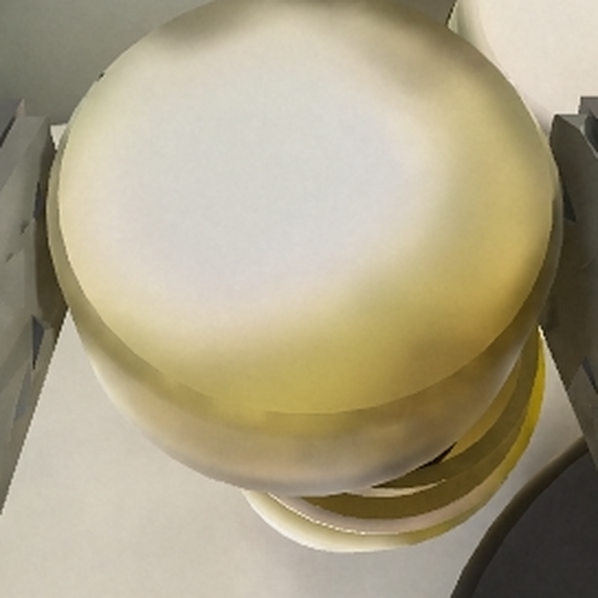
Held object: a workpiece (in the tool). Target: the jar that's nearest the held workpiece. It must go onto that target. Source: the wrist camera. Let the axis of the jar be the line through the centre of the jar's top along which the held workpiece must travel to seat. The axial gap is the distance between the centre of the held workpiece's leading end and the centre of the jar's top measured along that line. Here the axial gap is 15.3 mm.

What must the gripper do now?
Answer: Swing the workpiece's rear end 10° down in the image, pivoting on its lower end. Move the workpiece 7.7 mm right. Then push it straight on.
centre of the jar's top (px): [385, 331]
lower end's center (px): [298, 277]
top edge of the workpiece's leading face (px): [295, 96]
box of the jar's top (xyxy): [235, 189, 539, 487]
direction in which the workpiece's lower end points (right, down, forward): [0.02, 0.49, 0.87]
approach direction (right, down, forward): [0.03, 0.33, 0.94]
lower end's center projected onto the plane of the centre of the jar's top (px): [296, 323]
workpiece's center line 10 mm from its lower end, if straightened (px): [301, 235]
